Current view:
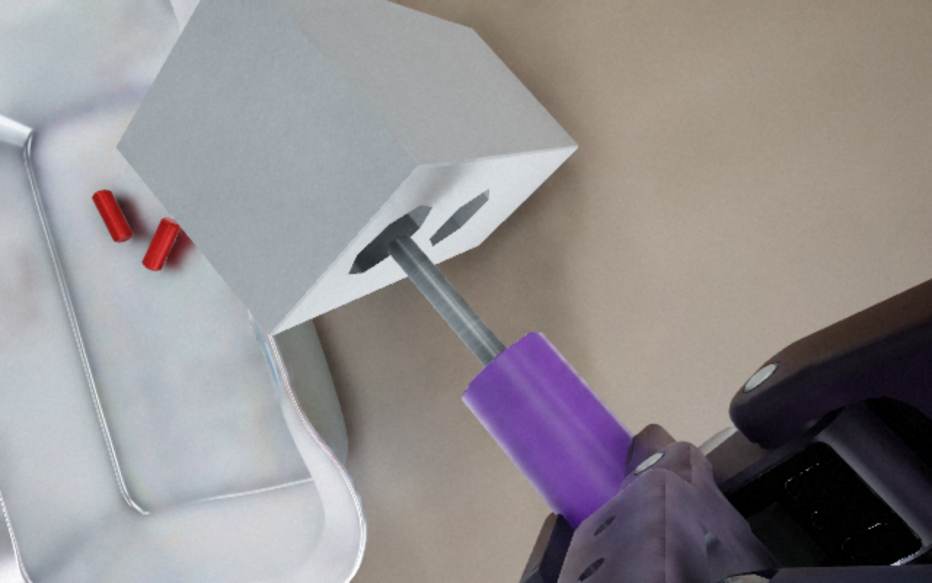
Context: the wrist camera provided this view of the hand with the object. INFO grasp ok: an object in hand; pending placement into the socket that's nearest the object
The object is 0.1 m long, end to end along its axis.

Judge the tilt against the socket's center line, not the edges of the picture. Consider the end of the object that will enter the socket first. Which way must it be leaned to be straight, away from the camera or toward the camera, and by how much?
Toward the camera, 12°

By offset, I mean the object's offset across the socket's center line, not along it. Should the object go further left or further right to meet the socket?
left

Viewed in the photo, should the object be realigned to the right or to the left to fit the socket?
Left

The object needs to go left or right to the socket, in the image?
Left
